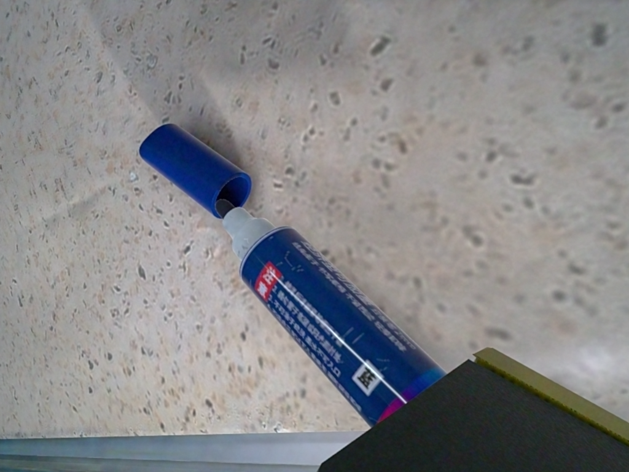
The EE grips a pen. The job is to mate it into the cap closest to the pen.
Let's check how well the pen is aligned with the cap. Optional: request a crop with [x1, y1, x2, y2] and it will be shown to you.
[110, 110, 310, 310]
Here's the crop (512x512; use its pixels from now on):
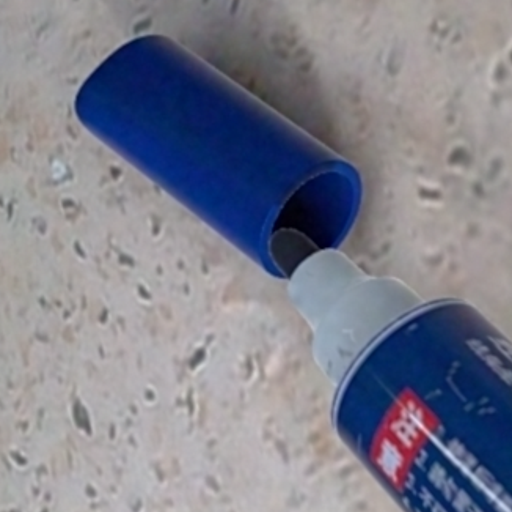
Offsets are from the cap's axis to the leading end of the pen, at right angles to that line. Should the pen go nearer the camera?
No
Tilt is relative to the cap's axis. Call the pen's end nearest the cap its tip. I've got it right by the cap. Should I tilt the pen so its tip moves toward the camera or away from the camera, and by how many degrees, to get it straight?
Tip toward the camera, 4.6°
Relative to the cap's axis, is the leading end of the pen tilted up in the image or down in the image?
Up
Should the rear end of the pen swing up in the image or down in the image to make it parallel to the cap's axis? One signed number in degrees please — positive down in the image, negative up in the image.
-6.8
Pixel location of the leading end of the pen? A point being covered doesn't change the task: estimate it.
(276, 235)
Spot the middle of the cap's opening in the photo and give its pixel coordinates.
(313, 221)
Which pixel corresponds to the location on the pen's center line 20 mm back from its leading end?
(386, 349)
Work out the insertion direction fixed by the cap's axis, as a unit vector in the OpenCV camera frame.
[-0.73, -0.53, 0.43]
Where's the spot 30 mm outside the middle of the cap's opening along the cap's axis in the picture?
(506, 365)
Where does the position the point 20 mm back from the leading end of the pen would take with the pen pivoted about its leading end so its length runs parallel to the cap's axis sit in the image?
(408, 336)
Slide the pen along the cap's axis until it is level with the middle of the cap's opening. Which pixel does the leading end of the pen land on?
(253, 217)
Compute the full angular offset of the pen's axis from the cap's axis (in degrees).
8.2
